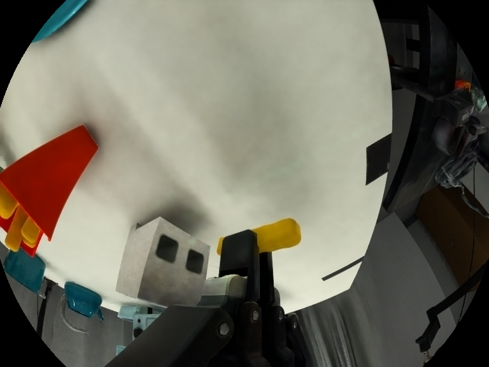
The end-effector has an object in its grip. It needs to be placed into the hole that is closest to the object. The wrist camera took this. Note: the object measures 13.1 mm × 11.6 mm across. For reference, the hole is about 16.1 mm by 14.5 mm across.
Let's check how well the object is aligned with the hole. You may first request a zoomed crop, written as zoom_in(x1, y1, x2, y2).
zoom_in(150, 200, 300, 350)
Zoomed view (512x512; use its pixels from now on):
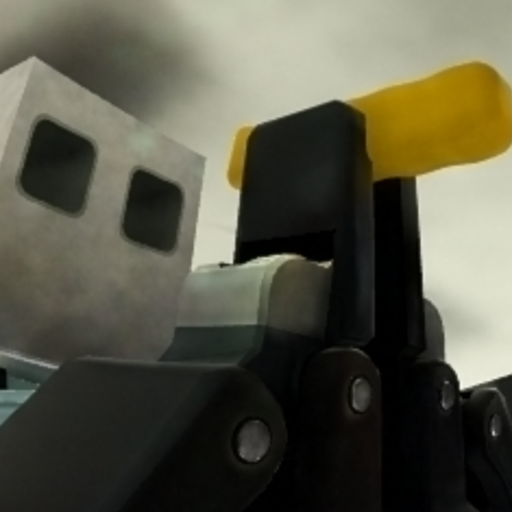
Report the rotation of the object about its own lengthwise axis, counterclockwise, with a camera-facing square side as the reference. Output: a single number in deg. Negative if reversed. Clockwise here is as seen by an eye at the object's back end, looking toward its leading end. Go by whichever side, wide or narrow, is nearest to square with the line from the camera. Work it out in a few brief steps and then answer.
Across its leading end, its midline runs from [238, 193] to [248, 139]
Square to the camera, that would run from [249, 195] to [237, 136]
So it's rolled about 30° clockwise
=> -30
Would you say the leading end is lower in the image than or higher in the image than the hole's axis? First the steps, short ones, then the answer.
Leading end at [243, 166], hole at [153, 211]
Gap along the axis ≈ 24.9 mm
Pushed straight in, it lands at [158, 185]
Its miss has a component of 25.0 px up in the image
Scale that way ≈ 4.63 px/mm
Offset = 25.0 / 4.63 = 5.4 mm
=> Higher
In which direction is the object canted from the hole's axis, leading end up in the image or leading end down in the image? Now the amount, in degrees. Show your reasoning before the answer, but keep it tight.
Leading end at [243, 166]
50 mm back along its center line: [493, 106]
If it were straight, that would be at [493, 93]
The difference has a component of 12.4 px down in the image
At about 6.62 px/mm, that's 12.4 / 6.62 = 1.9 mm
Its back end leans asin(1.9 / 50) = 2° that way, so its leading end points up in the image
=> 2° up
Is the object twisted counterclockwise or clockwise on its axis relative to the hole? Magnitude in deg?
2° clockwise
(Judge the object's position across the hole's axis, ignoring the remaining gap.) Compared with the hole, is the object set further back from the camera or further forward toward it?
Further back
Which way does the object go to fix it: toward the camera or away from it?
Toward the camera, 3.0 mm.
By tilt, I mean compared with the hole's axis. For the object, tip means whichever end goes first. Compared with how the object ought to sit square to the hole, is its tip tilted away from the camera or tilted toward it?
Away from the camera
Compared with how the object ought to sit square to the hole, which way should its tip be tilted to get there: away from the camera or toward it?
Toward it
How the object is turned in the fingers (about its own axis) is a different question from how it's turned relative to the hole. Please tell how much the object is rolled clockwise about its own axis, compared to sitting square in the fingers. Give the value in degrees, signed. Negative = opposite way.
2
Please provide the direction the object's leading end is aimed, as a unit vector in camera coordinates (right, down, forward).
[-0.80, 0.36, 0.48]
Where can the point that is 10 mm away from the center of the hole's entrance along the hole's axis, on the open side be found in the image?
[185, 206]
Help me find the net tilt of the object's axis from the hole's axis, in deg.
3
